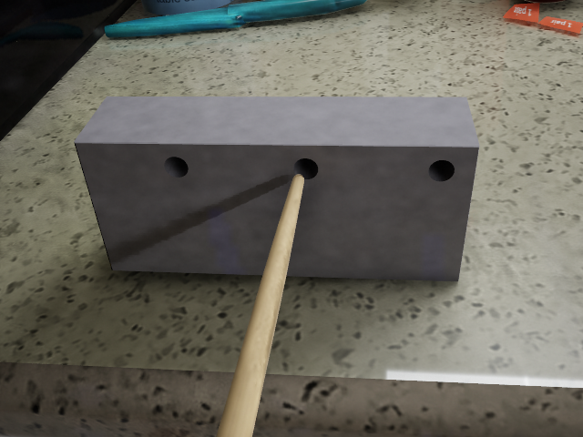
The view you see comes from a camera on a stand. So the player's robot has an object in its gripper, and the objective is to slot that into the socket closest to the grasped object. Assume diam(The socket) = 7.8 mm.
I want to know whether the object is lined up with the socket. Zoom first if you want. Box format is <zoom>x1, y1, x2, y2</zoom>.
<zoom>240, 130, 340, 230</zoom>
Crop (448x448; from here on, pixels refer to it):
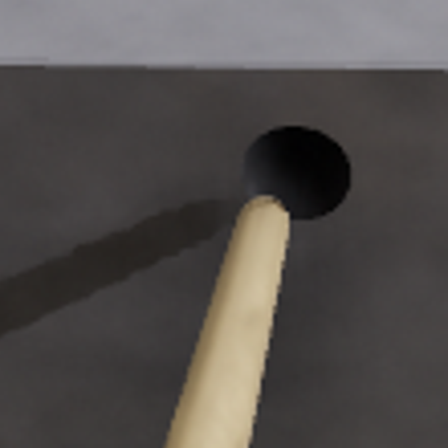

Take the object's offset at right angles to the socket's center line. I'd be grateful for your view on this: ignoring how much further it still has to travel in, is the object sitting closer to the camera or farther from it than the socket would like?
farther

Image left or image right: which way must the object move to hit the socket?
Image right

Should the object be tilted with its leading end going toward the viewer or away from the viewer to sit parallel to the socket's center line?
Toward

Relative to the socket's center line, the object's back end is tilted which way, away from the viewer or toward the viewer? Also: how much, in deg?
4° toward

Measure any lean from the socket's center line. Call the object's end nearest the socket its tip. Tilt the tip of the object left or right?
Left

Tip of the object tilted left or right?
Right

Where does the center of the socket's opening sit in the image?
[296, 173]

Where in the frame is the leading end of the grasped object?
[266, 208]

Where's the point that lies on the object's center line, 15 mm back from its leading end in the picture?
[239, 319]

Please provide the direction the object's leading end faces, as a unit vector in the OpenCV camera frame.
[0.13, -0.54, 0.83]

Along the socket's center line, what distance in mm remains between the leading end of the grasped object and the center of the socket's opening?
3.3 mm

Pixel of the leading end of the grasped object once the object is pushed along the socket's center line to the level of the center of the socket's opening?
[271, 182]

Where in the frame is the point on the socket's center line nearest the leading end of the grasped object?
[292, 199]

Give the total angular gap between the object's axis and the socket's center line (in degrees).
5
